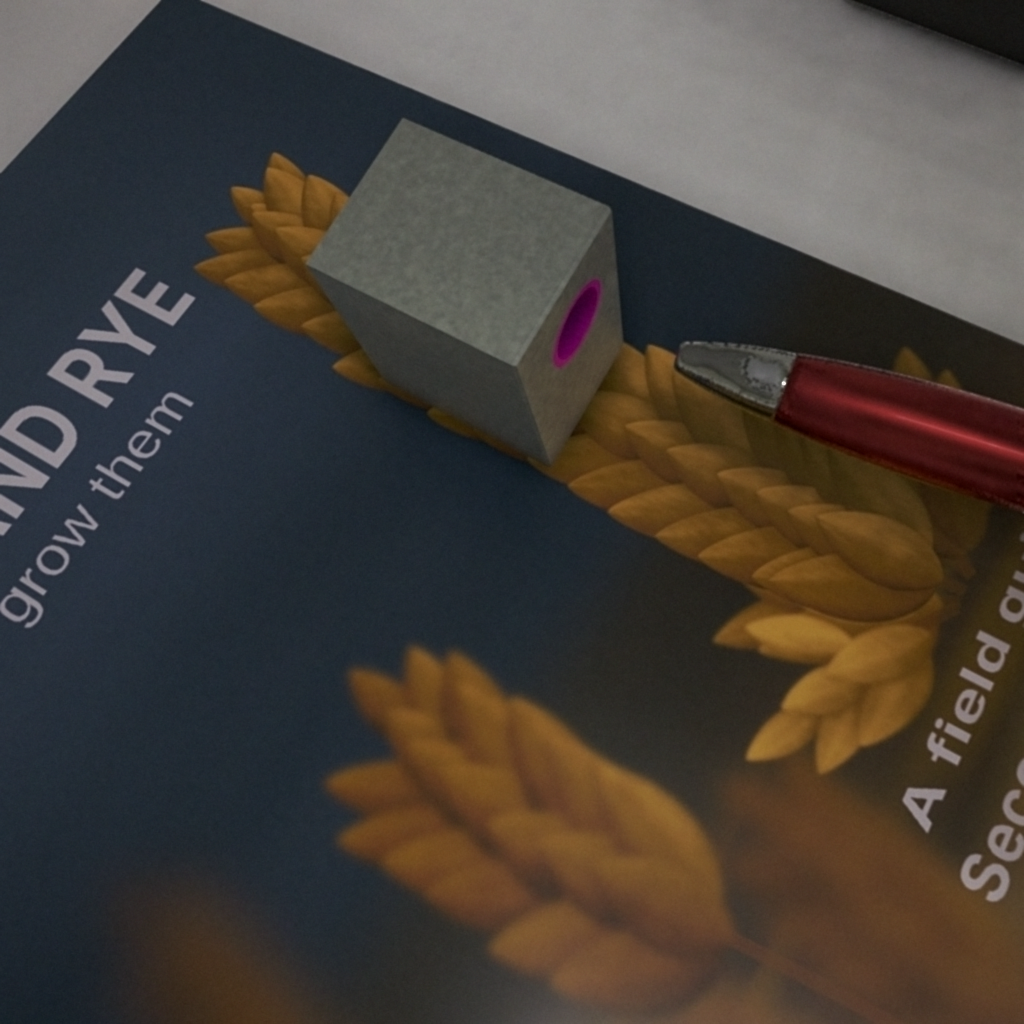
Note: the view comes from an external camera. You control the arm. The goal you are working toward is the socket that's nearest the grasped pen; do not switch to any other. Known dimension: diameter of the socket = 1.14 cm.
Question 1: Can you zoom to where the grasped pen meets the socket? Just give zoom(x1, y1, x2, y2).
zoom(430, 110, 950, 630)
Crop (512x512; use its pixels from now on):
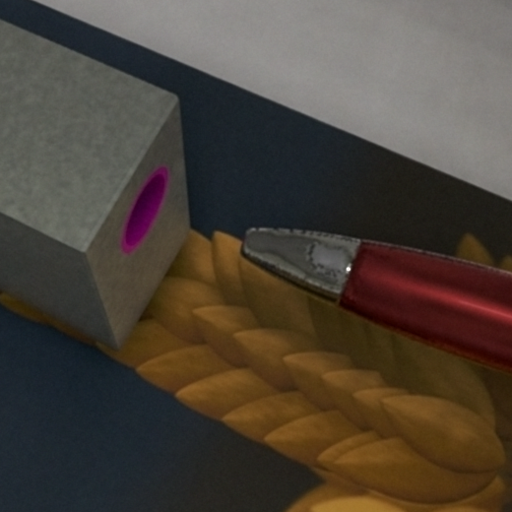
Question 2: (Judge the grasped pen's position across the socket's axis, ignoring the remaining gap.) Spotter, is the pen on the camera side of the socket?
Yes
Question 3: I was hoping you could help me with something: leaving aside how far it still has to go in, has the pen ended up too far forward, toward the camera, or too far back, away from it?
forward
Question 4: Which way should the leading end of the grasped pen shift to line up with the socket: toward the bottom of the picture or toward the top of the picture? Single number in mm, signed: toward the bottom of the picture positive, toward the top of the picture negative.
1.9
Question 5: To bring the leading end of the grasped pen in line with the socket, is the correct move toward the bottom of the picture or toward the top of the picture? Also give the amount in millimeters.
1.9 mm down
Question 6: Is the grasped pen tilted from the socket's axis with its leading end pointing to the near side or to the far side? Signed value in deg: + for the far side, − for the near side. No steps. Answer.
-5.0
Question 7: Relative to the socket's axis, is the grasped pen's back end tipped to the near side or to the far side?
Far side
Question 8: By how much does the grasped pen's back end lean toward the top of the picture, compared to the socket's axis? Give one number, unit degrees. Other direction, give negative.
7.7
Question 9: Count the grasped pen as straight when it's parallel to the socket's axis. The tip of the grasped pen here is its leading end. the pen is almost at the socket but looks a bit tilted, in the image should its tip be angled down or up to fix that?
its tip should be angled up.
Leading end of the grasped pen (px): (243, 241)
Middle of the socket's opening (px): (145, 210)
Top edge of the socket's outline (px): (162, 174)
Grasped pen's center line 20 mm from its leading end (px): (382, 284)
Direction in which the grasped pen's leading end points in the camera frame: [-0.92, -0.33, 0.20]
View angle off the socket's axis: 73.6°
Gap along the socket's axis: 15.4 mm
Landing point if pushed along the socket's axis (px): (149, 197)
